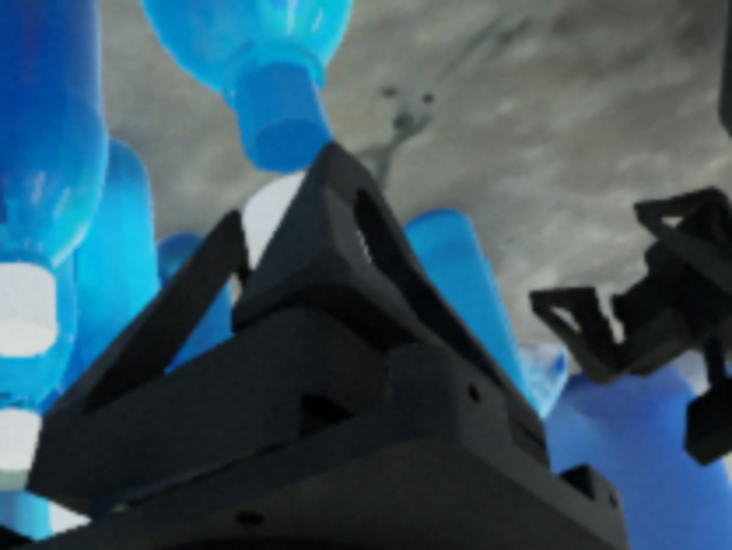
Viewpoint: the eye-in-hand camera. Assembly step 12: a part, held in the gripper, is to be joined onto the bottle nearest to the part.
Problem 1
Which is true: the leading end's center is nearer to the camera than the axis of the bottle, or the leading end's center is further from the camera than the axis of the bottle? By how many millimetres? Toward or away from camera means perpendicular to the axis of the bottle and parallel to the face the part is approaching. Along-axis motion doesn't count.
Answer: nearer, 8 mm
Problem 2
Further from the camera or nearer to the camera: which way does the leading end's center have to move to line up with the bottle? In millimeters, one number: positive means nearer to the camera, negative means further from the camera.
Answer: -8
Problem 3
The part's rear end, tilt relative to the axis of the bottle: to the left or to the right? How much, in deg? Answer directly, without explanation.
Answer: 0 deg
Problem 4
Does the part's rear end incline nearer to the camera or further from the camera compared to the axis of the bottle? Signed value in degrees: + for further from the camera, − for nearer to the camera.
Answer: -1
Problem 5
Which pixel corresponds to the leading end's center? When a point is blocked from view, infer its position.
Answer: [304, 211]
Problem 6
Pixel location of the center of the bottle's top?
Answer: [289, 145]
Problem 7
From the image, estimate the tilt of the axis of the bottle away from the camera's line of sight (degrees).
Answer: 50 deg
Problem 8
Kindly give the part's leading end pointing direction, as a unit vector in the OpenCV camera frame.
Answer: [-0.14, -0.79, 0.59]
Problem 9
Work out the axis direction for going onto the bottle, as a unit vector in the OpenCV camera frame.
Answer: [-0.14, -0.80, 0.58]
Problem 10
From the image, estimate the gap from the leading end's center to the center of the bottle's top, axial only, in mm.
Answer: 29 mm
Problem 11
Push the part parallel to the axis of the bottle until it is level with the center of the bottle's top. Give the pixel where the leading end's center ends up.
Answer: [283, 126]
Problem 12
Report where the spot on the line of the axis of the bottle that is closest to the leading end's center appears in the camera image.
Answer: [309, 229]
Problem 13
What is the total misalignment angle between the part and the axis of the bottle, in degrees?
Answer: 1 deg
